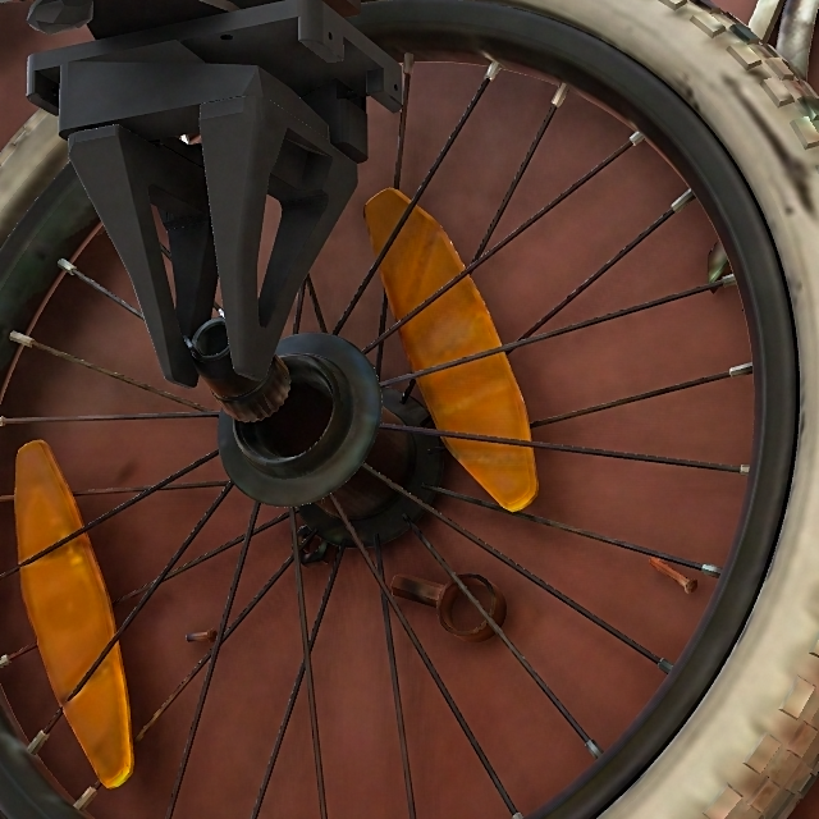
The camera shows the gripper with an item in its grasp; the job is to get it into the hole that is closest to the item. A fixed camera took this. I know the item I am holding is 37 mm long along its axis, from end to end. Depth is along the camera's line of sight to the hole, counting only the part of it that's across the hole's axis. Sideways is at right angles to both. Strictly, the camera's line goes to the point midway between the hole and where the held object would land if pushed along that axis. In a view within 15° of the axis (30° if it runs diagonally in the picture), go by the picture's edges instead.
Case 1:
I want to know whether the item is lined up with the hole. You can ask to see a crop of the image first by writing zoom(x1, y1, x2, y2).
zoom(130, 270, 360, 500)
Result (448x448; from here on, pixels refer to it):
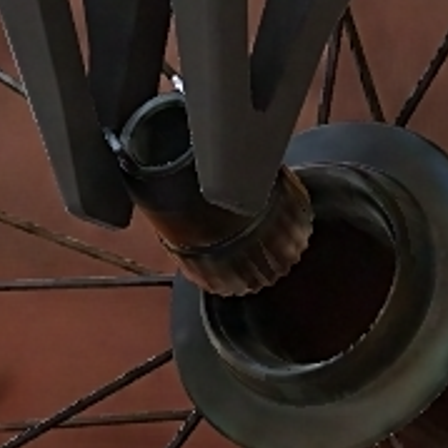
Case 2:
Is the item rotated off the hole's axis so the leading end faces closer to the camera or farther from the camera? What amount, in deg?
Closer, 7°
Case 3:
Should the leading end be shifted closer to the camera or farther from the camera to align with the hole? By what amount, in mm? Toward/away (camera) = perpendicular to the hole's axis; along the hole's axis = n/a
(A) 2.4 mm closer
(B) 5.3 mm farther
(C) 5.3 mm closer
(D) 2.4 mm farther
C
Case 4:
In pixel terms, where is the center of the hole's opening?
(301, 269)
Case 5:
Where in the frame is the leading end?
(253, 240)
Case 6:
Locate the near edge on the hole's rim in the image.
(373, 320)
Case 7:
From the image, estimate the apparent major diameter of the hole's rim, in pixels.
210 px
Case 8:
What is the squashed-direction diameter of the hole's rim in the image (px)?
173 px
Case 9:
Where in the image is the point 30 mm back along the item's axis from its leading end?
(167, 137)
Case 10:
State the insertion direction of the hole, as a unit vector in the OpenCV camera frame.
[0.41, 0.33, 0.85]
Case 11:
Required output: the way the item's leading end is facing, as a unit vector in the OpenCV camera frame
[0.39, 0.53, 0.76]
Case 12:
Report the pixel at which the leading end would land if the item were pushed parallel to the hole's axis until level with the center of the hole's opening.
(276, 257)
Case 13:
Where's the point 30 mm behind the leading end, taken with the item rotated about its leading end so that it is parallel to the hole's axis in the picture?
(160, 175)
